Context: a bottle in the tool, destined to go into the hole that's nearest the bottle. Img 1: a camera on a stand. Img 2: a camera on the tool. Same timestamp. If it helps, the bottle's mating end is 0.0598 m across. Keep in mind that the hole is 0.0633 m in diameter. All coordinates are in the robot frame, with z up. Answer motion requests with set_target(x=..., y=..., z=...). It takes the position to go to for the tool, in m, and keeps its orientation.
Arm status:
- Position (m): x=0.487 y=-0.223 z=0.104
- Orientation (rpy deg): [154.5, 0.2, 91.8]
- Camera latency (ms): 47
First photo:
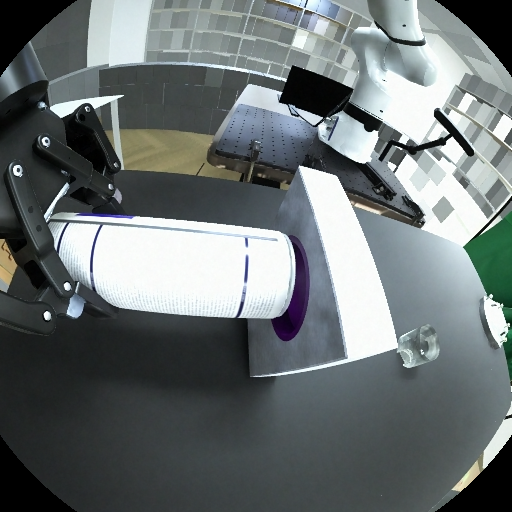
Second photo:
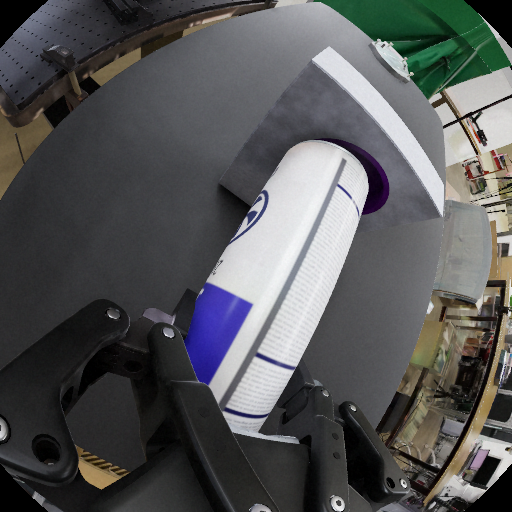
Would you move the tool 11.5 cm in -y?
set_target(x=0.487, y=-0.338, z=0.104)
